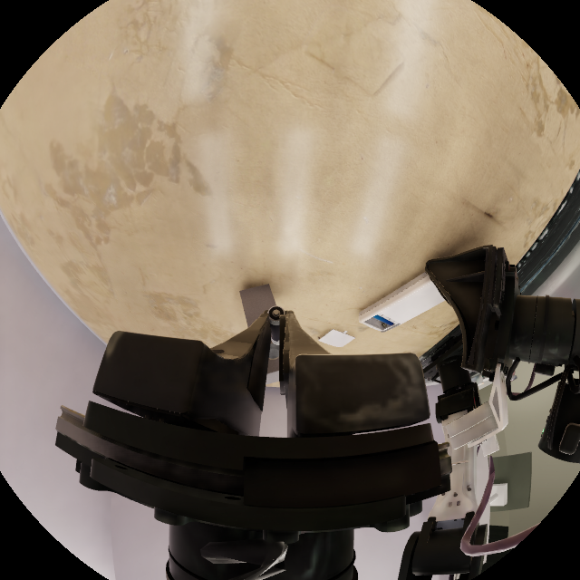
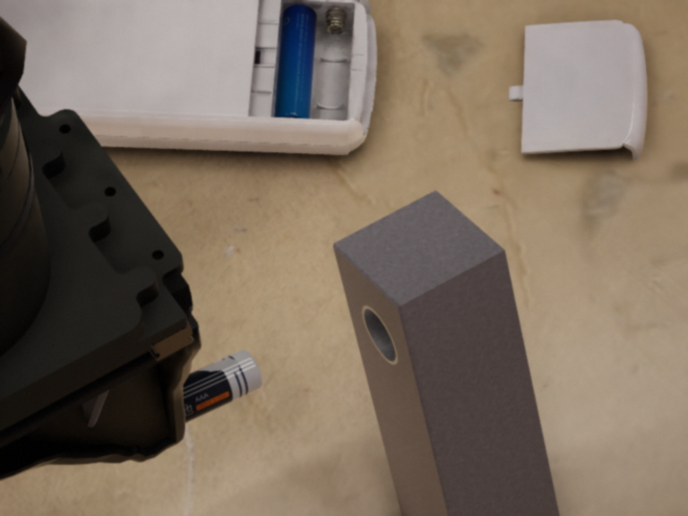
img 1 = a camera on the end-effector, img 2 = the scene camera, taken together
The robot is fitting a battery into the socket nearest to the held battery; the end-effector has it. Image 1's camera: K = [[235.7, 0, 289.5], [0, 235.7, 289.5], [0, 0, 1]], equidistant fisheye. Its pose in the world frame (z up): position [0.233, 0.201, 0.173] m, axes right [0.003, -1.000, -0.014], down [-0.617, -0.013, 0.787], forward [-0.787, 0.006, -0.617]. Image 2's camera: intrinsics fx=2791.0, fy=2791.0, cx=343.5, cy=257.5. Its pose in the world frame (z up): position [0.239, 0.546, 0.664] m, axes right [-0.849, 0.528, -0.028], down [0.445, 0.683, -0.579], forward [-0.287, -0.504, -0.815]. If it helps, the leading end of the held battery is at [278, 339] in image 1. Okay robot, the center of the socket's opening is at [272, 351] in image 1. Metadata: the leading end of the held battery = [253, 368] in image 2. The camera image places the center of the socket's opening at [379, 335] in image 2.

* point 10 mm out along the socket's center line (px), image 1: [272, 346]
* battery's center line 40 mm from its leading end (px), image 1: [276, 314]
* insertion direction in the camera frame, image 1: [0.00, 0.62, 0.79]
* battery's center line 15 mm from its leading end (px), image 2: [199, 392]
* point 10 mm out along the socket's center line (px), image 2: [345, 353]
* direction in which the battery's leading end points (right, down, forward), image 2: [0.85, -0.38, 0.35]
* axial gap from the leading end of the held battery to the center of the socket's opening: 32 mm
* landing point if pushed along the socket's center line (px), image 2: [365, 308]
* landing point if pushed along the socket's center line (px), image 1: [279, 355]
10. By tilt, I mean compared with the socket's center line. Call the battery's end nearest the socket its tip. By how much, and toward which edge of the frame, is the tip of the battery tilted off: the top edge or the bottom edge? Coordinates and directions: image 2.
3° toward the bottom edge
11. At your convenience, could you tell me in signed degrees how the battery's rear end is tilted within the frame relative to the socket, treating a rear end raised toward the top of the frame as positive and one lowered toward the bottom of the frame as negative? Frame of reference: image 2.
+3°
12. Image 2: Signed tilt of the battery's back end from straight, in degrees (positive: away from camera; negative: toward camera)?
-4°
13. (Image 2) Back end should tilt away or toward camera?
away
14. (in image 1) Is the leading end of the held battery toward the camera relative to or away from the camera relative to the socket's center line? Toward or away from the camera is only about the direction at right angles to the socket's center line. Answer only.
toward
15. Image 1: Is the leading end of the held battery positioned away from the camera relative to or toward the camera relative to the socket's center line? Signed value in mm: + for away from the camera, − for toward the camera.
-5
